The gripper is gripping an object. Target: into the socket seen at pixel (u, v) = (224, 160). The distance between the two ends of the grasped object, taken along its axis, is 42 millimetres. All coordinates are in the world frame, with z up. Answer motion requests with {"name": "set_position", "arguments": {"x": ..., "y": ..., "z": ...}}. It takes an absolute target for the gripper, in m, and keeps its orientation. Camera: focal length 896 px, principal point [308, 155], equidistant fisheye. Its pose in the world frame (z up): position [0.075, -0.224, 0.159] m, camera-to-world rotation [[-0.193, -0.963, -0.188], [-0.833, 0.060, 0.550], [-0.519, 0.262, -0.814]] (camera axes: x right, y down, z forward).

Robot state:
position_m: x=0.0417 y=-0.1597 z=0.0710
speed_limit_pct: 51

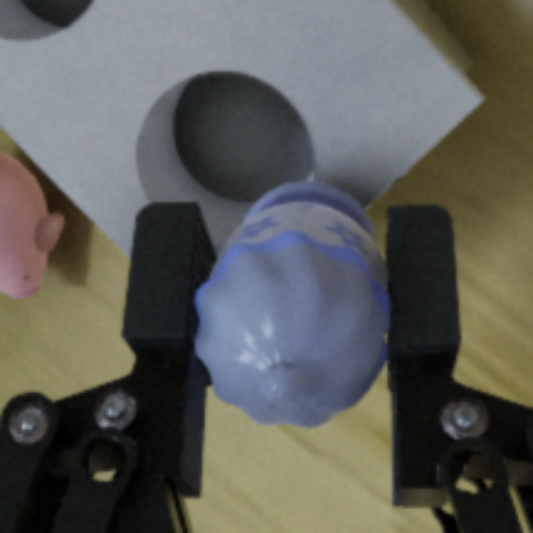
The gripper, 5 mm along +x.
{"name": "set_position", "arguments": {"x": 0.0467, "y": -0.1597, "z": 0.0710}}
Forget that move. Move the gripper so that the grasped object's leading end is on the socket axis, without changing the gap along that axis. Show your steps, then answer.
Now at x=0.0417 y=-0.1597 z=0.0710
Move by x=0.0140 y=0.0090 z=0.0047
x: 0.0417 + 0.0140 = 0.0557
y: -0.1597 + 0.0090 = -0.1507
z: 0.0710 + 0.0047 = 0.0757
Answer: {"name": "set_position", "arguments": {"x": 0.0557, "y": -0.1507, "z": 0.0757}}
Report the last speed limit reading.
51%
